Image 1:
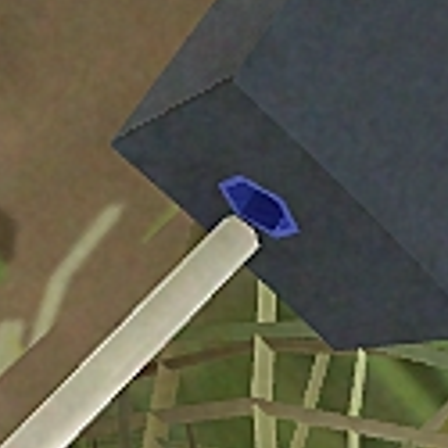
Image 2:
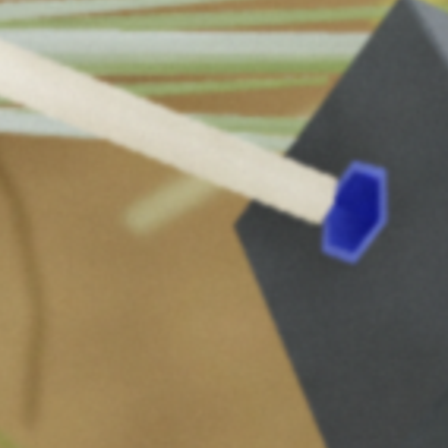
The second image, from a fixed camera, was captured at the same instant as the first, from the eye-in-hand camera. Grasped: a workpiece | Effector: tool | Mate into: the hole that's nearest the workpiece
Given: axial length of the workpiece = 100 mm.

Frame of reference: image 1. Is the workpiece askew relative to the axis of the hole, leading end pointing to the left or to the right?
Right

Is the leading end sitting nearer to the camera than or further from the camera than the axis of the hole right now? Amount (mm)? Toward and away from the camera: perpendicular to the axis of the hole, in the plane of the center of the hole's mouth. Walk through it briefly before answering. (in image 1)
Image 1: leading end at [242, 231], hole at [258, 207]
Image 2: leading end at [322, 200], hole at [354, 211]
Let g be the gap along the axis, d the offset away from image 1's camera, and s the offset to the right in image 1
s ≈ 0.0 mm
In image 1 it looks 3.1 mm out along the axis: 0.89 g + 0.45 d = 3.1
In image 2 it looks 0.1 mm across the axis (down is positive): 0.99 d + 0.12 s = 0.1
Solving: g = 3.4 mm, d = 0.1 mm
Final answer: Further, 0.1 mm

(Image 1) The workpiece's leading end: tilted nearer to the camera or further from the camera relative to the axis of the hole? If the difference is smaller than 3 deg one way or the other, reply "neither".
neither
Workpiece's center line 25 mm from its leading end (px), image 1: [86, 392]
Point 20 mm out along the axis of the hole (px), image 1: [162, 351]
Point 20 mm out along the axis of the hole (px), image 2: [168, 136]
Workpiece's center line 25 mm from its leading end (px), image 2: [67, 95]
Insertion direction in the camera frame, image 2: [0.83, 0.34, 0.45]
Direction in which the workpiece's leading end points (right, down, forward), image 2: [0.88, 0.37, 0.30]
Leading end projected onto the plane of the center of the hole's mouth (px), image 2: [353, 212]
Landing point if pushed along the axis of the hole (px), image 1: [258, 207]

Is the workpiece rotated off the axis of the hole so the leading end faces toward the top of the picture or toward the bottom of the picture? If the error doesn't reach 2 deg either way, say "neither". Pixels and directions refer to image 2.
neither
